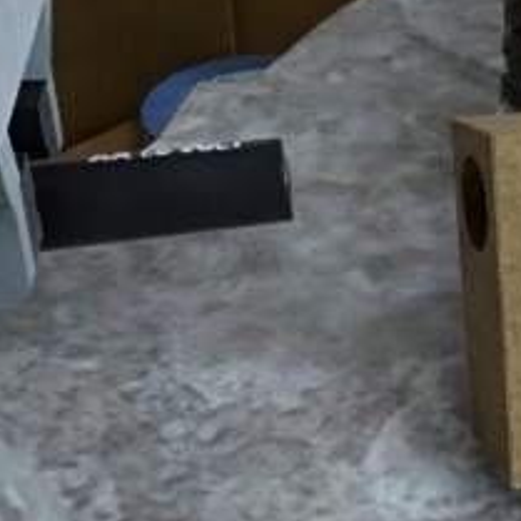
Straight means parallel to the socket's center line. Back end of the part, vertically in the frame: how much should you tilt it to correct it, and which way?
1.9°, up

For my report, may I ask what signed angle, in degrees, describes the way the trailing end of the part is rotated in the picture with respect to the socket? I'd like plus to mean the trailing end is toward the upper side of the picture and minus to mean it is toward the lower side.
-1.9°

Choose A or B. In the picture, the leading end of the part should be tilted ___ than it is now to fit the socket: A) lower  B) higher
A

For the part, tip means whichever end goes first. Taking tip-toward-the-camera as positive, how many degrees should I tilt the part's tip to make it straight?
-6.8 degrees

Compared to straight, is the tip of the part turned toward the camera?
Yes

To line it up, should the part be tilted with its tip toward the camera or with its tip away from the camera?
Tilt it 6.8° with its tip away from the camera.

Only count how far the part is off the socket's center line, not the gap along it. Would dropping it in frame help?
Yes
